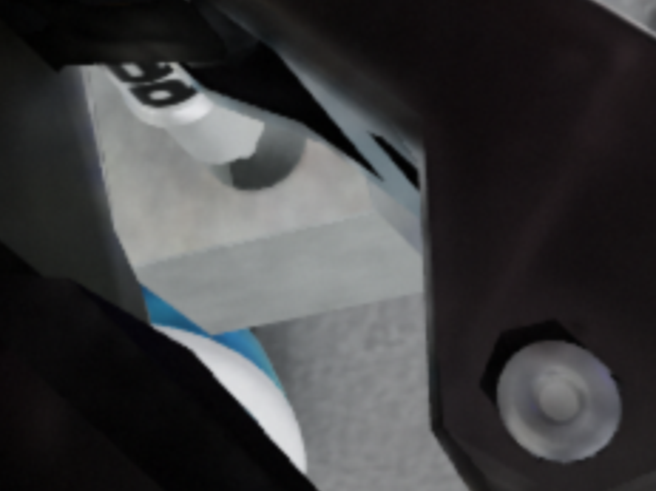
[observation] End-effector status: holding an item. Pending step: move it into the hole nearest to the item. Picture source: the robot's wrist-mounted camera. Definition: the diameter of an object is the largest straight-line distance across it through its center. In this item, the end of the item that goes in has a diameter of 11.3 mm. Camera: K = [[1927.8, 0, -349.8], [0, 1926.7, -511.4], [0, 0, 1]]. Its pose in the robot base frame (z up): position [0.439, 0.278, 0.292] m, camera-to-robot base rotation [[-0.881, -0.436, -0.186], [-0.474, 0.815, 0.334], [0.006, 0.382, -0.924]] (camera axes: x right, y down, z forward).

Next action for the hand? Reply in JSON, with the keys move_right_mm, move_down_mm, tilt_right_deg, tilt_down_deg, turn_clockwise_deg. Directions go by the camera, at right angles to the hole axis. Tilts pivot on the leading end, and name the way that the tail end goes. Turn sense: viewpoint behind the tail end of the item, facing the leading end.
{"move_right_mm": -0.5, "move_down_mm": -3.7, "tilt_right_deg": 2, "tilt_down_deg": 7, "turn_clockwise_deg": 0}

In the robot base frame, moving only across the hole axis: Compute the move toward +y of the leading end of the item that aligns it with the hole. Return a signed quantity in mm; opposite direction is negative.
-1.0

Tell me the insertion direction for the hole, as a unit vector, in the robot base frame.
[-0.84, 0.40, -0.37]

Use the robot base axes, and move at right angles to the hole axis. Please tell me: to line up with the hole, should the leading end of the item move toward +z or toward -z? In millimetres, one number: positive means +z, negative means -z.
-3.4

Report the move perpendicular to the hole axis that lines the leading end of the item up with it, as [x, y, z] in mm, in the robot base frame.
[1.0, -1.0, -3.4]

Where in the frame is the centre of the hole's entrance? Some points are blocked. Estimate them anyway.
(250, 134)

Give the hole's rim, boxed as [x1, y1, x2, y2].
[195, 79, 306, 190]

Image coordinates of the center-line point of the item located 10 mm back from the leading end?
(214, 113)

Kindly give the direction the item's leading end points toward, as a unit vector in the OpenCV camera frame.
[0.57, 0.63, 0.53]

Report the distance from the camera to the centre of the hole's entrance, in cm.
26.9 cm

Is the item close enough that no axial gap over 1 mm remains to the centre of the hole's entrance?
No

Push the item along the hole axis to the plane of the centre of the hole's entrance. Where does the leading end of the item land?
(260, 161)
